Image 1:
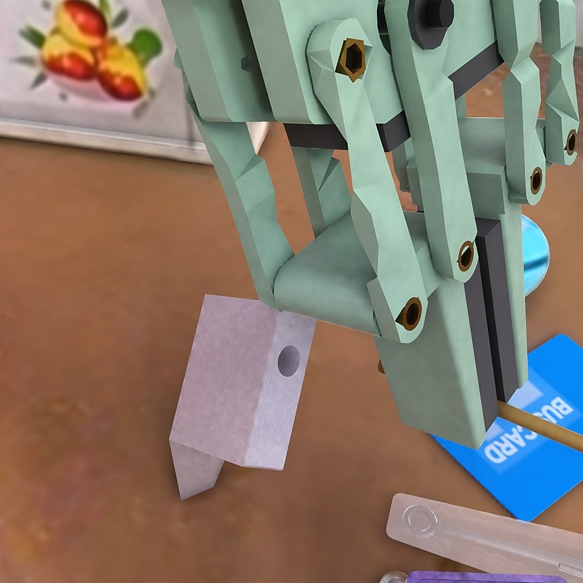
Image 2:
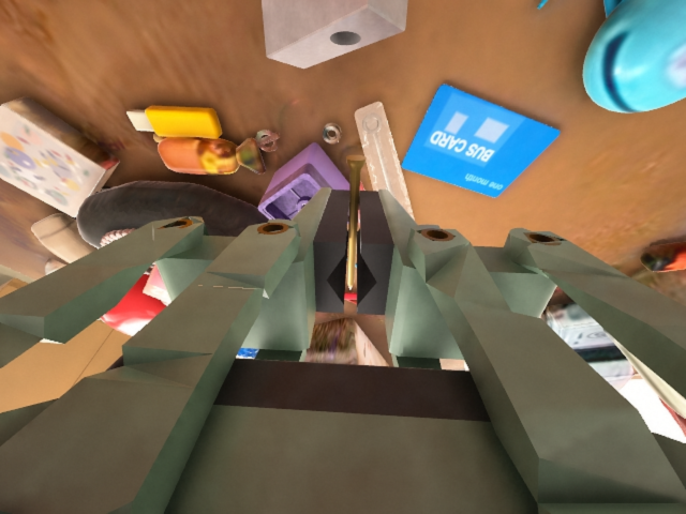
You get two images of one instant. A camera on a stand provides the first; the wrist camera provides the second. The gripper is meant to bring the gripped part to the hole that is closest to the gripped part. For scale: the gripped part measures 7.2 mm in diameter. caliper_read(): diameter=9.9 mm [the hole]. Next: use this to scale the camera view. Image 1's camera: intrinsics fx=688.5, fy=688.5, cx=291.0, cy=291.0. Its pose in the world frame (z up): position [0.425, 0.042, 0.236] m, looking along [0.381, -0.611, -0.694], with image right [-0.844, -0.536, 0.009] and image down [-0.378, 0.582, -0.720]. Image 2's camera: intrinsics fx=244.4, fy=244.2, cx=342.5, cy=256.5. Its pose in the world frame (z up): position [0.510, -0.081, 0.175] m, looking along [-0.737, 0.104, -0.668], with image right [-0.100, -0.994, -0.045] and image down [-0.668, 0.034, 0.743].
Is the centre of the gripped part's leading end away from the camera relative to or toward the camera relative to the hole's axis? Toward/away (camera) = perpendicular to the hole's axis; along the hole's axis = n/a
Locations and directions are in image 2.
Toward
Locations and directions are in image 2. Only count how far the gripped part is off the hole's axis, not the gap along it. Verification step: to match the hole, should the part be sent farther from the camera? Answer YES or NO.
YES
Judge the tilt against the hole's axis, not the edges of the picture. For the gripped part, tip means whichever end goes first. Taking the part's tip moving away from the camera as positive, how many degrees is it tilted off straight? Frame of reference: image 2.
-16°
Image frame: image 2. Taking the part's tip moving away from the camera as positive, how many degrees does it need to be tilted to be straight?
16°
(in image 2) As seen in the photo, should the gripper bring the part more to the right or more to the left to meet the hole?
It should bring it more to the left.
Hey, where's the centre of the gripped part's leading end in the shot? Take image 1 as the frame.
(385, 360)
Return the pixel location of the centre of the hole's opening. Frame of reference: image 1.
(289, 361)
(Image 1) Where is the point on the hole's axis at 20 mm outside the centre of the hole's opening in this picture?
(337, 370)
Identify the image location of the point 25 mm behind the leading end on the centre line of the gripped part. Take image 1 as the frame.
(467, 395)
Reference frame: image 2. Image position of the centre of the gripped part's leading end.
(356, 157)
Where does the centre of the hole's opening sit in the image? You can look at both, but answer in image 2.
(345, 38)
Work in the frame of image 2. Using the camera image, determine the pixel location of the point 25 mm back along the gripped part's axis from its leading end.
(353, 218)
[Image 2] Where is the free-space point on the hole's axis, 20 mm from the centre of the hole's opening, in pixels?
(344, 110)
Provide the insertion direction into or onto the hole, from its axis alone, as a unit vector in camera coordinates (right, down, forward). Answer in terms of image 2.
[0.01, -0.93, -0.38]
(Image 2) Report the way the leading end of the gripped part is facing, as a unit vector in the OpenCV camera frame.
[0.01, -0.79, -0.61]
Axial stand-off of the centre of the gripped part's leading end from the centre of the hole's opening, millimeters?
35 mm
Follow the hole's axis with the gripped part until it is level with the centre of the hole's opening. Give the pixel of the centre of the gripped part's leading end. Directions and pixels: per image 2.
(359, 34)
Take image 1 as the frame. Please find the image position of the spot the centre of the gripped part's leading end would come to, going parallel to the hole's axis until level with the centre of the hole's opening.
(294, 344)
